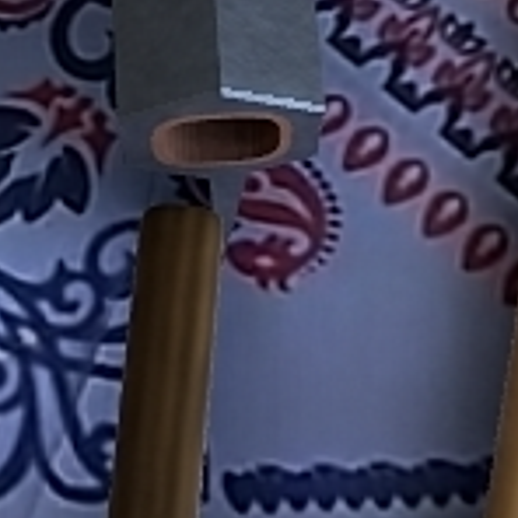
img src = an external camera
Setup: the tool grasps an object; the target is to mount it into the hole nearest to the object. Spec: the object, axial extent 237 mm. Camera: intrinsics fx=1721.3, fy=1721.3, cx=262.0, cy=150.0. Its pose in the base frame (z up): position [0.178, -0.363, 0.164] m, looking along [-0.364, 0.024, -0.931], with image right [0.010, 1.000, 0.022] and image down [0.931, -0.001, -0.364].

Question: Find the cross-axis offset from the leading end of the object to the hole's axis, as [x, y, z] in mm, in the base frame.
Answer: [-0.2, 3.5, 8.5]
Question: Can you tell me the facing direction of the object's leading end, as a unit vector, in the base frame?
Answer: [-0.99, 0.08, -0.07]
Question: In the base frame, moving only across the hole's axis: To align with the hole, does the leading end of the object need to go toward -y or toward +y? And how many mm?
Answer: 4 mm +y
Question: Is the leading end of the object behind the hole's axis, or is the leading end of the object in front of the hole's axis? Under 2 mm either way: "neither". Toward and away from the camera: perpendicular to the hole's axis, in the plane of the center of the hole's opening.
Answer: behind
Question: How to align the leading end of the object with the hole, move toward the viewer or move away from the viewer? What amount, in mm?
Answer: 8 mm toward
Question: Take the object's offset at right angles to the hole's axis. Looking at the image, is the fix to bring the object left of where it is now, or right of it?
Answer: The fix is to bring it right.
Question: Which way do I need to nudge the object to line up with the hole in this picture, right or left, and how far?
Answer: Right, 4 mm
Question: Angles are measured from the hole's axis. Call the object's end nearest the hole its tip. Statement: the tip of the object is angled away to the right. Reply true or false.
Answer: true
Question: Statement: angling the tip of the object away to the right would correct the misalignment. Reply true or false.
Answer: false
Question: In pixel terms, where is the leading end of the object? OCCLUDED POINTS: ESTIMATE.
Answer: [183, 217]
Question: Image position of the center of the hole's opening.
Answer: [221, 140]
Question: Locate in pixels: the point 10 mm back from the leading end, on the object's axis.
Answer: [172, 328]
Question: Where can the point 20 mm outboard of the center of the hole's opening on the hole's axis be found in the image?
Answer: [239, 381]
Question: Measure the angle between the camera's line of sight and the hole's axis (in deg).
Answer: 68
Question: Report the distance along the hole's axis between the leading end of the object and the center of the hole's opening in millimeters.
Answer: 3 mm
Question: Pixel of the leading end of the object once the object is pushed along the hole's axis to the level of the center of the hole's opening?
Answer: [180, 179]
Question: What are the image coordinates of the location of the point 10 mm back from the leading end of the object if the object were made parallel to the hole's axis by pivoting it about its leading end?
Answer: [190, 330]
